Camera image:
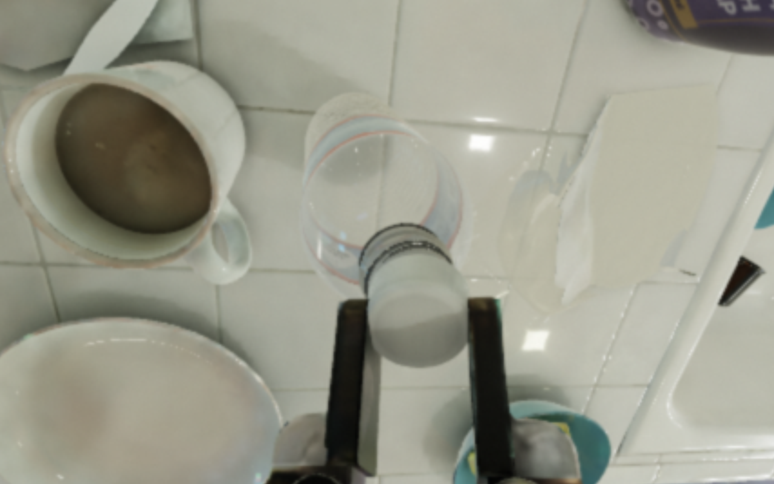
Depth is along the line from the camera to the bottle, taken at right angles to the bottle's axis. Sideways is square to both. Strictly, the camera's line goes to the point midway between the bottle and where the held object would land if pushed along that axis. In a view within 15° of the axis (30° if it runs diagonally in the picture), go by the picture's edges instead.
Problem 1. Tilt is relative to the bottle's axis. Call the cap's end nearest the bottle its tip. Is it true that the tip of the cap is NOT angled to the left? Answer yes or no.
yes
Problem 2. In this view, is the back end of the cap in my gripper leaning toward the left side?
Yes
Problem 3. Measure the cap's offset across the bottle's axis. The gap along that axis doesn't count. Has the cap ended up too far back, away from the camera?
No
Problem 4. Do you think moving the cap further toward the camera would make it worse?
Yes
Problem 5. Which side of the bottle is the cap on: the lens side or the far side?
the lens side
